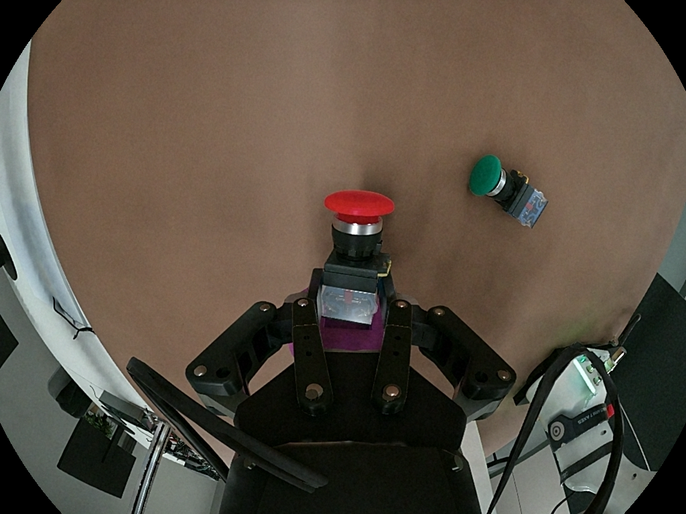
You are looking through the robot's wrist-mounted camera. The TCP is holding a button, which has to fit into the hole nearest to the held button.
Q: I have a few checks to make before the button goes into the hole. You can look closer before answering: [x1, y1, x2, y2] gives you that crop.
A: [190, 110, 490, 410]
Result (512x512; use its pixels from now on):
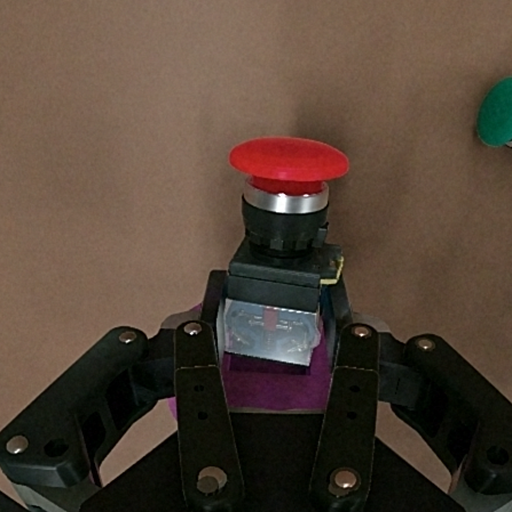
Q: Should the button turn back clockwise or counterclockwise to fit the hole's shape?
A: counterclockwise
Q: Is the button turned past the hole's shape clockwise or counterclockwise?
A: clockwise
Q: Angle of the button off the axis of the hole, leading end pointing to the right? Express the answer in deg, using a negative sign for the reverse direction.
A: 1
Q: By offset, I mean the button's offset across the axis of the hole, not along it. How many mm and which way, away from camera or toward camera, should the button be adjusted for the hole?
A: 26.5 mm away from the camera.
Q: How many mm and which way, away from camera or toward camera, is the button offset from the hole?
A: 26.5 mm toward the camera.
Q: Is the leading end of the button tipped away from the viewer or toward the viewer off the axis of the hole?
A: toward
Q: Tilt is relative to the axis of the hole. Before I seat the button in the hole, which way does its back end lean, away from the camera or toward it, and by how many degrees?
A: Away from the camera, by 4 degrees.
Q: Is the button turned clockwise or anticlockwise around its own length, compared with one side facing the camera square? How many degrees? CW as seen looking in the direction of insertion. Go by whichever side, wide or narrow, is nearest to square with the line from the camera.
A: 7 degrees clockwise
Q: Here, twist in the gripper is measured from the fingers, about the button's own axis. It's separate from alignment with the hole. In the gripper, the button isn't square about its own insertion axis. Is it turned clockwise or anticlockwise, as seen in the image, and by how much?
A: clockwise, 10°
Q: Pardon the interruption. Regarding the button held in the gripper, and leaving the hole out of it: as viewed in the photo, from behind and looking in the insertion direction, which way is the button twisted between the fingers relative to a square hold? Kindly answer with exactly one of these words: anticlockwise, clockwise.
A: clockwise
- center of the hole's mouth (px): (269, 351)
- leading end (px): (272, 342)
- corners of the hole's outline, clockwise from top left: (232, 328), (308, 333), (311, 375), (226, 370)
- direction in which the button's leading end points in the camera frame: [-0.06, 0.89, 0.44]
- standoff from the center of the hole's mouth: 30.0 mm
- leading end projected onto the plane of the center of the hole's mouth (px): (267, 391)
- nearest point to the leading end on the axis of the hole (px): (274, 302)
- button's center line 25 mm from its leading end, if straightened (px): (278, 292)
